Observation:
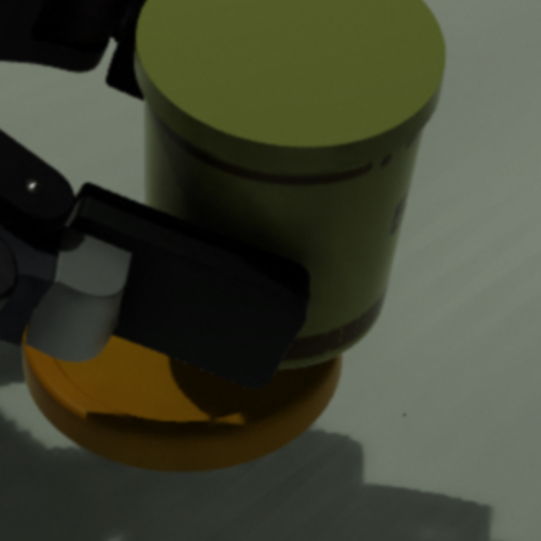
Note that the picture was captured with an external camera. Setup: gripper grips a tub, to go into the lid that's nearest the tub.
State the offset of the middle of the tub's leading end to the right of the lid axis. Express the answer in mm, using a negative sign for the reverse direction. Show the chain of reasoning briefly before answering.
Leading end at (265, 290), lid at (182, 323)
Gap along the axis ≈ 6.9 mm
Pushed straight in, it lands at (264, 321)
Its miss has a component of 82.3 px to the right
Scale that way ≈ 6.38 px/mm
Offset = 82.3 / 6.38 = 12.9 mm
=> 12.9
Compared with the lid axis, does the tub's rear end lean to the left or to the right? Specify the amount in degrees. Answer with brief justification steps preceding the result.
Leading end at (265, 290)
50 mm back along its center line: (288, 46)
If it were straight, that would be at (265, 49)
The difference has a component of 22.9 px to the right
At about 6.75 px/mm, that's 22.9 / 6.75 = 3.4 mm
Its rear end leans asin(3.4 / 50) = 4° that way, so its leading end points to the left
=> 4° right
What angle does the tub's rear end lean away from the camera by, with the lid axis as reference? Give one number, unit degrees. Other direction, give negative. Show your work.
If it were straight, the tub would be seen about 46° from end-on
It's seen about 47° from end-on
Its rear end leans 47 - 46 = 1° further from the camera, so its leading end points nearer to the camera
=> 1
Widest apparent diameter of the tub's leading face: 239 px
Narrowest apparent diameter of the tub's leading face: 163 px
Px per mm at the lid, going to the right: 6.4
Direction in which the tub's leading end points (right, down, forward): [-0.10, 0.73, 0.68]
